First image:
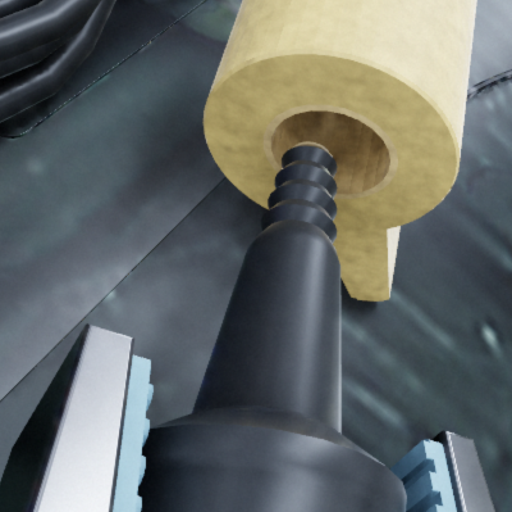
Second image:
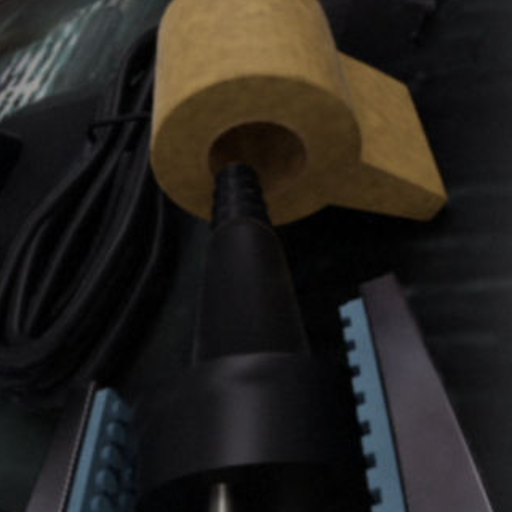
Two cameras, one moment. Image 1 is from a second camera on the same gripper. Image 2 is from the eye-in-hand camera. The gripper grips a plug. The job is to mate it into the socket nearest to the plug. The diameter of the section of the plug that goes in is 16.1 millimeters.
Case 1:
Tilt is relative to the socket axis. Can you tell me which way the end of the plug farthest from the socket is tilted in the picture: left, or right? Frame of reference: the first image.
Right

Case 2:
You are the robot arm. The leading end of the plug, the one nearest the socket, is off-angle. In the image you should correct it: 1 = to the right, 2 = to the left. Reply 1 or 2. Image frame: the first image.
1

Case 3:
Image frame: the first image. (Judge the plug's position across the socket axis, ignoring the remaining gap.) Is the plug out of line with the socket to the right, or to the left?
left

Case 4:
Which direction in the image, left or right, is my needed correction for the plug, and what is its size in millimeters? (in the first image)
Right, 3.0 mm

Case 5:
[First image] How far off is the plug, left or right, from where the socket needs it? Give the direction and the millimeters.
3.0 mm left

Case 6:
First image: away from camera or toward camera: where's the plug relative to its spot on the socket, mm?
toward camera, 3.0 mm

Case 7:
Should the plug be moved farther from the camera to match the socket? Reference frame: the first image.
Yes

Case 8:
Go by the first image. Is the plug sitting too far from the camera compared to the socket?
No

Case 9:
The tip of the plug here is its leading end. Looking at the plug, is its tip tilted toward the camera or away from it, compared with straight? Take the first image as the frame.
away

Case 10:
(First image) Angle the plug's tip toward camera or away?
toward

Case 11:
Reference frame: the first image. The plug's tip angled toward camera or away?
away
